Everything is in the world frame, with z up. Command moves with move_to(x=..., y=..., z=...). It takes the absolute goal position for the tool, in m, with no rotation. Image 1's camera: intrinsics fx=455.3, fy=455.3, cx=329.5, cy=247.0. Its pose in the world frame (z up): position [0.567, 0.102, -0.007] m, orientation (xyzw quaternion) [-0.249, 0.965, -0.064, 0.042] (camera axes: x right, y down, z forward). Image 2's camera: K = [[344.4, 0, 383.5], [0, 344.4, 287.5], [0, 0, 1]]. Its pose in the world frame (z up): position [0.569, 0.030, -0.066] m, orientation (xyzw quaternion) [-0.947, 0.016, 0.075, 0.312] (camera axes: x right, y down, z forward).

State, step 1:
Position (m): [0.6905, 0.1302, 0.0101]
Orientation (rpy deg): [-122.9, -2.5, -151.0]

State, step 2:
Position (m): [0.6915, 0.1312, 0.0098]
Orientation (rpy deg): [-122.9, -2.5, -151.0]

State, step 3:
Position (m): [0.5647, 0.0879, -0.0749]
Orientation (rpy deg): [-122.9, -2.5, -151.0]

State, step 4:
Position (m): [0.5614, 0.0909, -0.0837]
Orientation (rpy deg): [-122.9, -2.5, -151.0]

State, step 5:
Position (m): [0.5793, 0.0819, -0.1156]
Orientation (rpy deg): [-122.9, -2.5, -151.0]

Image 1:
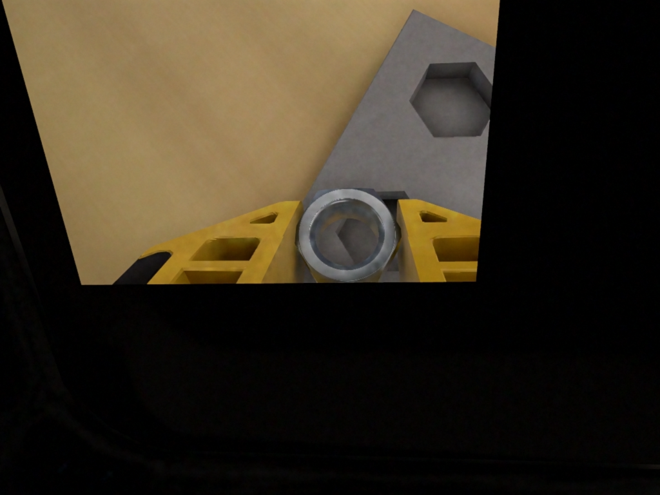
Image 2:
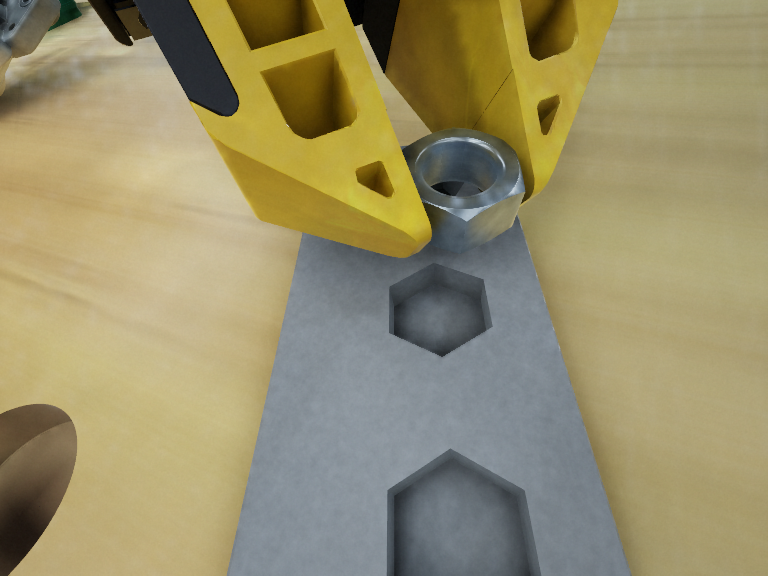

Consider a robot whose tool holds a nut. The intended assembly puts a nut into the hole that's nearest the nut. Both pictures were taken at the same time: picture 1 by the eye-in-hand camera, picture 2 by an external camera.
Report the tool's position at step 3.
[0.5647, 0.0879, -0.0749]
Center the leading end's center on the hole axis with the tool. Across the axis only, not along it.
move_to(x=0.5745, y=0.0703, z=-0.1156)
